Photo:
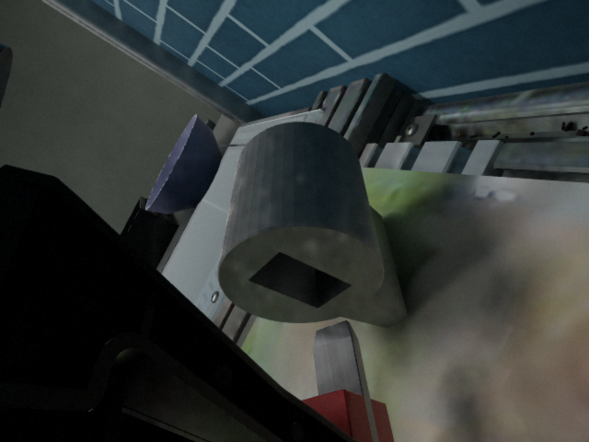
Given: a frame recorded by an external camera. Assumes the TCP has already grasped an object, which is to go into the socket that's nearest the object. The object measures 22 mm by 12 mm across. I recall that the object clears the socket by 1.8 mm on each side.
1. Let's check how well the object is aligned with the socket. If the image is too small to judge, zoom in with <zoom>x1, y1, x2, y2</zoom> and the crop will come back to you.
<zoom>150, 130, 460, 440</zoom>
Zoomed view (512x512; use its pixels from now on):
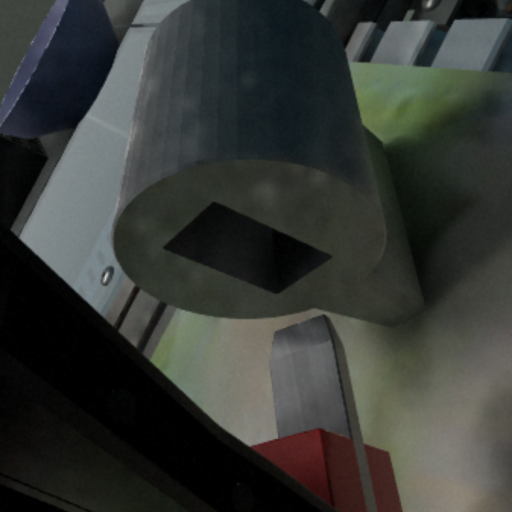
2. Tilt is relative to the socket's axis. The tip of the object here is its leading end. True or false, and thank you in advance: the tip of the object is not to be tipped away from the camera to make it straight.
False
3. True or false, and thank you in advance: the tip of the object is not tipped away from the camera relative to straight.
True
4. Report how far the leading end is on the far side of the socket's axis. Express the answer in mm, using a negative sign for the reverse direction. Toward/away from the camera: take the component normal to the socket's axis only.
+5
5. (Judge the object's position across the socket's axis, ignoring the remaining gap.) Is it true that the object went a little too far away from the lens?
Yes
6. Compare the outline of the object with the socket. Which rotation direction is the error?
Clockwise
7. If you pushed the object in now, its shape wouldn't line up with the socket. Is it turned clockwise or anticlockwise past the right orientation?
It's turned clockwise past it.
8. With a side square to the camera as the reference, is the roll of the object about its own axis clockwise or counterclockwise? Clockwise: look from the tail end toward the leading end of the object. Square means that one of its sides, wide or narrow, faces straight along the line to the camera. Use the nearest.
Counterclockwise
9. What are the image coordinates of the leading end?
[301, 323]
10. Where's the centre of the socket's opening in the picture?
[248, 252]
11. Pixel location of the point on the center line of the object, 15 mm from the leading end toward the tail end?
[316, 419]
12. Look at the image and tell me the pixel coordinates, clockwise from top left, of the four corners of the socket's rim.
[161, 248], [213, 201], [333, 256], [277, 294]
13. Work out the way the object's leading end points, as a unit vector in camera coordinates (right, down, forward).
[-0.08, -0.77, 0.64]
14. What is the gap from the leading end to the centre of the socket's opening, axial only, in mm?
11
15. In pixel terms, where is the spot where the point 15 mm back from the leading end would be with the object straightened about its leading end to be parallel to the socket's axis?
[309, 417]
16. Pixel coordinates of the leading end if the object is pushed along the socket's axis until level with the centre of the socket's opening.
[296, 267]
